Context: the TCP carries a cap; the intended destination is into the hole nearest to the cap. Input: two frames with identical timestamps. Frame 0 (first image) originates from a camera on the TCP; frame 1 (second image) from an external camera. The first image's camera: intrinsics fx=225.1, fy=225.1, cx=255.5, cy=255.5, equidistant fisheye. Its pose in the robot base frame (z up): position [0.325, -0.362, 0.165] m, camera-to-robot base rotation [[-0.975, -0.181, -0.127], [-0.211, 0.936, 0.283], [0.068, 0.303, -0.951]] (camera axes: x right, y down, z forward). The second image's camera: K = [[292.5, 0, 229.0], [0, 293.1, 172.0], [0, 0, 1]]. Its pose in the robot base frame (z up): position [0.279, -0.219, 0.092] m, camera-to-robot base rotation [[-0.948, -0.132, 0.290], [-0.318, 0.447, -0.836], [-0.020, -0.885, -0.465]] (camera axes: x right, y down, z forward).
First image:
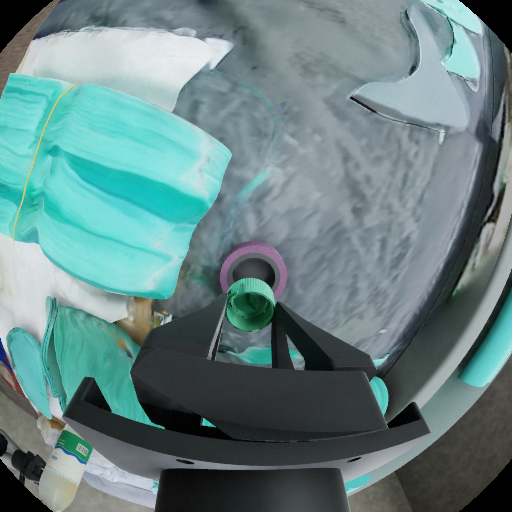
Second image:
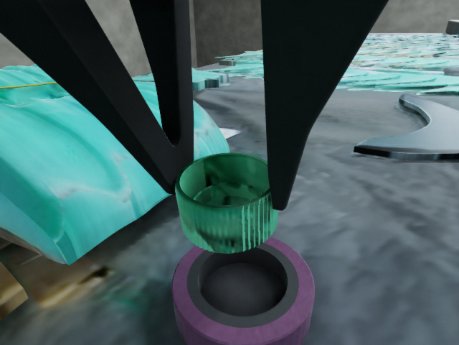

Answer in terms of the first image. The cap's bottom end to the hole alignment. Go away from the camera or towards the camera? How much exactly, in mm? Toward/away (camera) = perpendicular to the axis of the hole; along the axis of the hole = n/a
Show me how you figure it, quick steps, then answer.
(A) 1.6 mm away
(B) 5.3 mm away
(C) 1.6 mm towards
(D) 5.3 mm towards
The first image: leading end at [249, 297], hole at [253, 278]
The second image: leading end at [229, 219], hole at [242, 276]
Let g be the gap along the axis, d the offset away from the first image's camera, and s the offset to the right in the first image
s ≈ -4.3 mm
In the first image it looks 12.5 mm out along the axis: 0.4 g + 0.92 d + 0.03 s = 12.5
In the second image it looks 17.6 mm out along the axis: 0.68 g - 0.73 d + 0.02 s = 17.6
Solving: g = 27.8 mm, d = 1.6 mm
Answer: C
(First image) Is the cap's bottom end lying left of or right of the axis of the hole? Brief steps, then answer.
Leading end at [249, 297], hole at [253, 278]
Gap along the axis ≈ 27.8 mm
Pushed straight in, it lands at [248, 281]
Its miss has a component of 5.5 px left
Scale that way ≈ 1.28 px/mm
Offset = 5.5 / 1.28 = 4.3 mm
Answer: left
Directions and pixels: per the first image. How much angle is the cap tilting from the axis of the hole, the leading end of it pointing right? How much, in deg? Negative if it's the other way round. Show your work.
Leading end at [249, 297]
10 mm back along its center line: [250, 306]
If it were straight, that would be at [250, 305]
The difference has a component of 0.6 px left
At about 1.59 px/mm, that's 0.6 / 1.59 = 0.4 mm
Its back end leans asin(0.4 / 10) = 2° that way, so its leading end points right
Answer: 2
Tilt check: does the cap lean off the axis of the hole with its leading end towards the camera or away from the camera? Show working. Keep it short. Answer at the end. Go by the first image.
Leading end at [249, 297]
10 mm back along its center line: [250, 306]
If it were straight, that would be at [250, 305]
The difference has a component of 0.9 px away from the camera
At about 1.36 px/mm, that's 0.9 / 1.36 = 0.7 mm
Its back end leans asin(0.7 / 10) = 4° that way, so its leading end points towards the camera
Answer: towards
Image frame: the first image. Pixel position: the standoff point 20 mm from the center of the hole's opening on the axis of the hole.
[255, 289]
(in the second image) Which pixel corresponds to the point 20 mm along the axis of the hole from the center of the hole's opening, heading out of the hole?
[242, 234]
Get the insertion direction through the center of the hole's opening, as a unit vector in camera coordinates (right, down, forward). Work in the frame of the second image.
[0.02, 0.88, 0.47]
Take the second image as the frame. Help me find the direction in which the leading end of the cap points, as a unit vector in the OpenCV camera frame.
[0.06, 0.85, 0.52]
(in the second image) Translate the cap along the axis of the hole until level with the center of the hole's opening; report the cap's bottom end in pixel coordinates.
[231, 279]
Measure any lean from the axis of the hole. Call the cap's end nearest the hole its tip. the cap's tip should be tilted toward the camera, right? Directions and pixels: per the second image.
yes
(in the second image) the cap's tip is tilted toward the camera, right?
no
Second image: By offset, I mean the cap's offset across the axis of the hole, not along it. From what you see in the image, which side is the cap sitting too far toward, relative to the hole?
The left
